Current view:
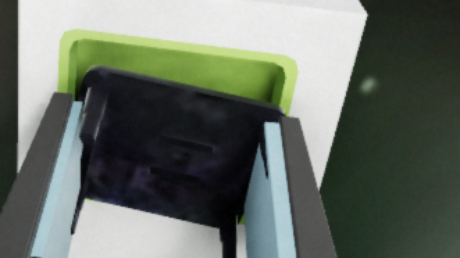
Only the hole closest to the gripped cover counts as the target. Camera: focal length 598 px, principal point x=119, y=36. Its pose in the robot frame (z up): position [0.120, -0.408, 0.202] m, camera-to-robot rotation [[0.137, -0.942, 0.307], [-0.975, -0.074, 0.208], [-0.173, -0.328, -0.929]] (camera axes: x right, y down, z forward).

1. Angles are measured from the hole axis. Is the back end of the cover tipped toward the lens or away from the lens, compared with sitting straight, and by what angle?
Away from the lens, 8°
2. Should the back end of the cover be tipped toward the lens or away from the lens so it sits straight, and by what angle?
Toward the lens, 8°
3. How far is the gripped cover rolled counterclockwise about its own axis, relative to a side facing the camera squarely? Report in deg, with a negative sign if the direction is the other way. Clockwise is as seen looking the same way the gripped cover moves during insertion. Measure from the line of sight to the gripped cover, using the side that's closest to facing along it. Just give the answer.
-10
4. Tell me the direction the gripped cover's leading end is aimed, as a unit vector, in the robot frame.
[0.78, 0.10, -0.62]
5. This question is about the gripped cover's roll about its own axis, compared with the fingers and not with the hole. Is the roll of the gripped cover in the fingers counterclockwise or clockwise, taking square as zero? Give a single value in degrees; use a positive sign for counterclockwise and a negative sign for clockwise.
-9
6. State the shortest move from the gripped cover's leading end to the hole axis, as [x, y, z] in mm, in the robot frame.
[0.6, 0.5, 0.6]
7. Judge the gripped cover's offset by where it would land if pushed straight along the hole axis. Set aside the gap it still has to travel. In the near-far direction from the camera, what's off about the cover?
It's too far from the camera.
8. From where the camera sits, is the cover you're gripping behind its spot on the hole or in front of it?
Behind
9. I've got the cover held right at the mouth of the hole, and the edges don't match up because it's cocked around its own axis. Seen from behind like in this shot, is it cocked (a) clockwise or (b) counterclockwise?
a
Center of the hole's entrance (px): x=166, y=132
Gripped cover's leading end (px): x=167, y=148
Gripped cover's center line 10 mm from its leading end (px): x=165, y=180
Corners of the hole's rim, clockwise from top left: x=69, y=36, x=289, y=64, x=254, y=219, x=62, y=190
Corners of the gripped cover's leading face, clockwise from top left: x=87, y=59, x=290, y=105, x=235, y=223, x=62, y=185
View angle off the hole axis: 34 deg
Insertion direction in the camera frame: [0.13, -0.41, 0.90]
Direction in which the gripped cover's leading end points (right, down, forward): [0.11, -0.54, 0.84]
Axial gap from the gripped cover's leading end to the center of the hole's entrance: 5.2 mm
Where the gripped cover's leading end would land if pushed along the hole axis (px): x=168, y=135
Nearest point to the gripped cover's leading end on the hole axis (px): x=165, y=145
